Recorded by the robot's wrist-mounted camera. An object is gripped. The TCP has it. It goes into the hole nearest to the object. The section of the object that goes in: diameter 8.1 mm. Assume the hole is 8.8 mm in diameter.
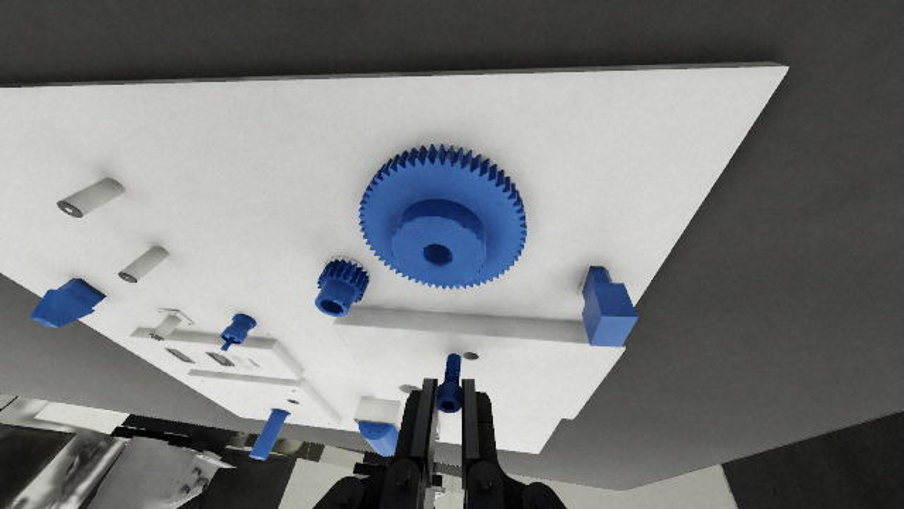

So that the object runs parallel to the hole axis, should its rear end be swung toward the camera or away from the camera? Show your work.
Leading end at (454, 358)
20 mm back along its center line: (450, 389)
If it were straight, that would be at (450, 395)
The difference has a component of 4.0 px toward the camera
At about 0.77 px/mm, that's 4.0 / 0.77 = 5.2 mm
Its rear end leans asin(5.2 / 20) = 15° that way, so its leading end points away from the camera
So: away

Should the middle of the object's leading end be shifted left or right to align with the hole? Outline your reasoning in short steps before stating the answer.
Leading end at (454, 358), hole at (470, 356)
Gap along the axis ≈ 2.1 mm
Pushed straight in, it lands at (454, 354)
Its miss has a component of 16.0 px left
Scale that way ≈ 1.77 px/mm
Offset = 16.0 / 1.77 = 9.0 mm
So: right

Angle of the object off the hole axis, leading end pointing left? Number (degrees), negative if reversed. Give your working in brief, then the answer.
Leading end at (454, 358)
20 mm back along its center line: (450, 389)
If it were straight, that would be at (450, 395)
The difference has a component of 0.2 px right
At about 1.98 px/mm, that's 0.2 / 1.98 = 0.1 mm
Its rear end leans asin(0.1 / 20) = 0° that way
So: 0
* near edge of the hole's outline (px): (471, 352)
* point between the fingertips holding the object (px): (449, 403)
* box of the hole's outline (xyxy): [462, 352, 478, 360]
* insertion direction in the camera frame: [0.12, -0.69, 0.72]
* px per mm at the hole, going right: 1.8
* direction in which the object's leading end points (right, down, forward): [0.10, -0.47, 0.87]
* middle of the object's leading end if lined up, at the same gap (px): (470, 359)
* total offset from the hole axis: 9.0 mm
